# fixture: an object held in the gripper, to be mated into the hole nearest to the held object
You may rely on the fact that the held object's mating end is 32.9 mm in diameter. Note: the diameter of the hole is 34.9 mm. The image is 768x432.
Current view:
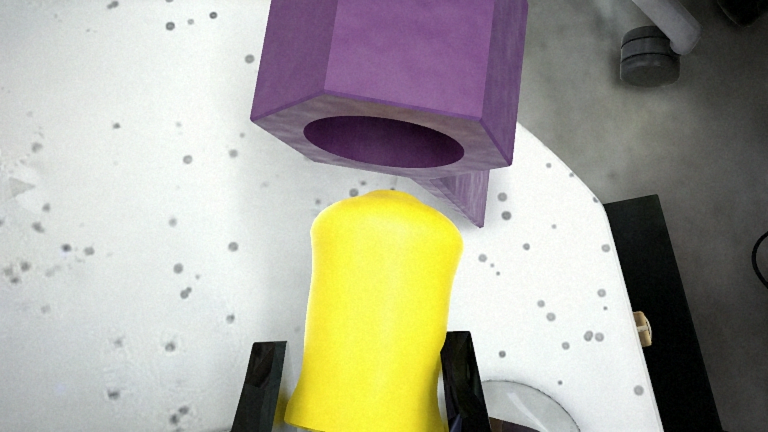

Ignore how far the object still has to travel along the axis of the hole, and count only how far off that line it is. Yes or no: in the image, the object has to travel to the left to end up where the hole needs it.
Yes
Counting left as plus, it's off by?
-3.5 mm
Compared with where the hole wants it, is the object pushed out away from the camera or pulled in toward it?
Pushed out
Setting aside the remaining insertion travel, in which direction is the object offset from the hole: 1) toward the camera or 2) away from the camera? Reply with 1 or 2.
2
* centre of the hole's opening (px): [383, 144]
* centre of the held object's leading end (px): [393, 193]
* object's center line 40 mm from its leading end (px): [369, 380]
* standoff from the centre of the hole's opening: 0.98 cm
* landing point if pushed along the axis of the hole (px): [398, 150]
